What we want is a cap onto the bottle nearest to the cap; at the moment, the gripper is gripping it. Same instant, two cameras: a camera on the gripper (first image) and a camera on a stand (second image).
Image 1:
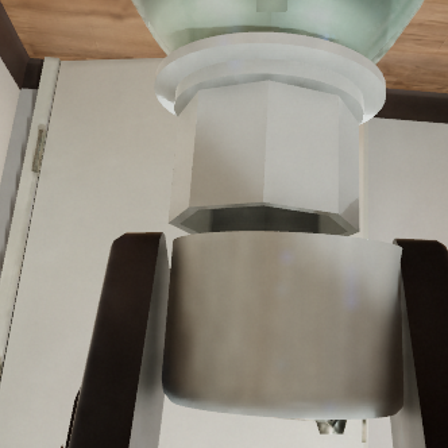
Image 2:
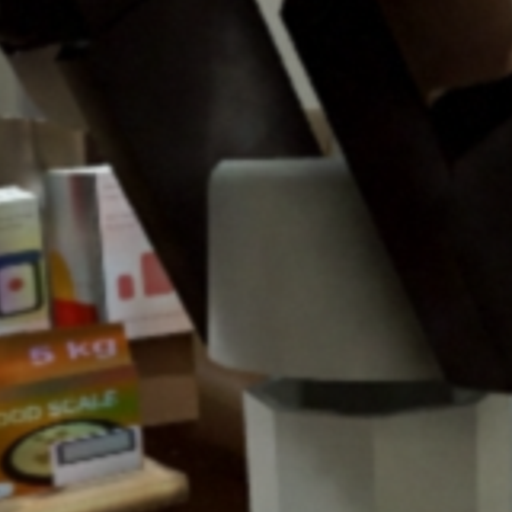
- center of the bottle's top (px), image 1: (263, 228)
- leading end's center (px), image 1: (287, 248)
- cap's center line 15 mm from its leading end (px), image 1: (283, 370)
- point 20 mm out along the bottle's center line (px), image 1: (254, 394)
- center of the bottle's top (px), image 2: (372, 383)
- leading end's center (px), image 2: (362, 355)
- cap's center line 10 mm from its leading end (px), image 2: (364, 252)
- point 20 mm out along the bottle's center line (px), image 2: (365, 171)
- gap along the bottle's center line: 2.0 mm
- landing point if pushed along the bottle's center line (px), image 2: (363, 374)
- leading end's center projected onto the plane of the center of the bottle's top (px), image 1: (288, 233)
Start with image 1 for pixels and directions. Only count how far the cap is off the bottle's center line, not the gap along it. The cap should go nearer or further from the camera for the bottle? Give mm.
Nearer, 1.9 mm.
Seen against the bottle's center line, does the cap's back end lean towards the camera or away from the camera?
away
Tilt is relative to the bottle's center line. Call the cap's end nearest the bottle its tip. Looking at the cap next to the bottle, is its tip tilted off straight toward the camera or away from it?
Its tip is tilted off toward the camera.
